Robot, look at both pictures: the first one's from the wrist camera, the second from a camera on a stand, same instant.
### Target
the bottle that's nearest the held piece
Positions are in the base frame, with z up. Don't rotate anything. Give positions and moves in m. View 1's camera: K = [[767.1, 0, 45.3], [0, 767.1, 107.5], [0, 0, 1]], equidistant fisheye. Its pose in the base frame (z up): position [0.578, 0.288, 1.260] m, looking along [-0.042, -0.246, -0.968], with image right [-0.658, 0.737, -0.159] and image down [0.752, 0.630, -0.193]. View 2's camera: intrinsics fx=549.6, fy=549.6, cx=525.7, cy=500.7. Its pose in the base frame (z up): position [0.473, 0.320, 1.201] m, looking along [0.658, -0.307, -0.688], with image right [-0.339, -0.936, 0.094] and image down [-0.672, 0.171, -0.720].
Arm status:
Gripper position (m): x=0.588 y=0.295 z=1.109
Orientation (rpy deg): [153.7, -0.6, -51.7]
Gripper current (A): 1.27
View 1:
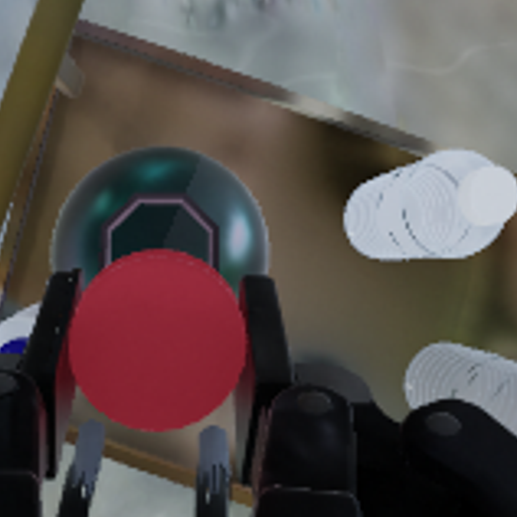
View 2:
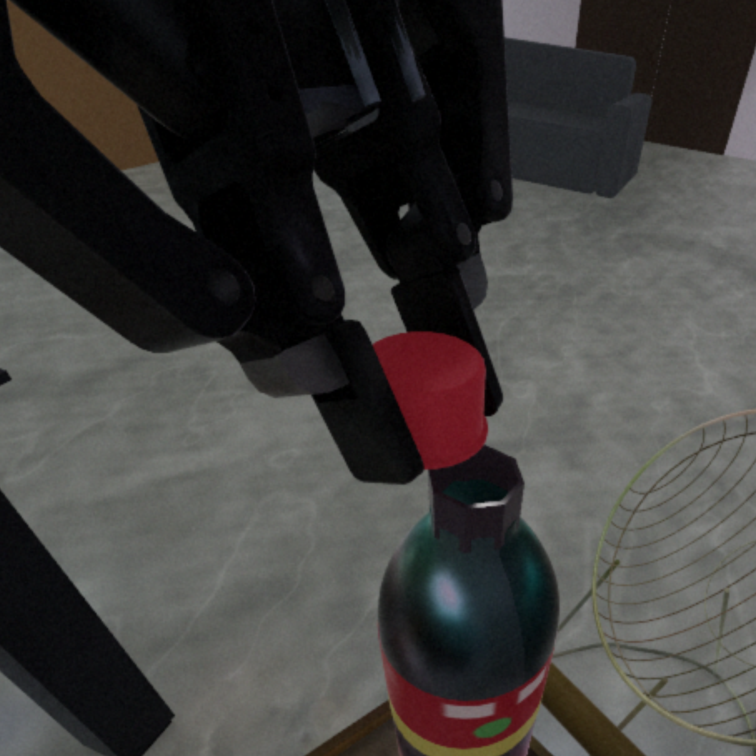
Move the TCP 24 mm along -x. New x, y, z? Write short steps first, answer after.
Now at x=0.588 y=0.295 z=1.109
Move by x=-0.024 y=0.000 z=0.000
x: 0.588 - 0.024 = 0.564
y: 0.295 + 0.000 = 0.295
z: 1.109 + 0.000 = 1.109
So: x=0.564 y=0.295 z=1.109
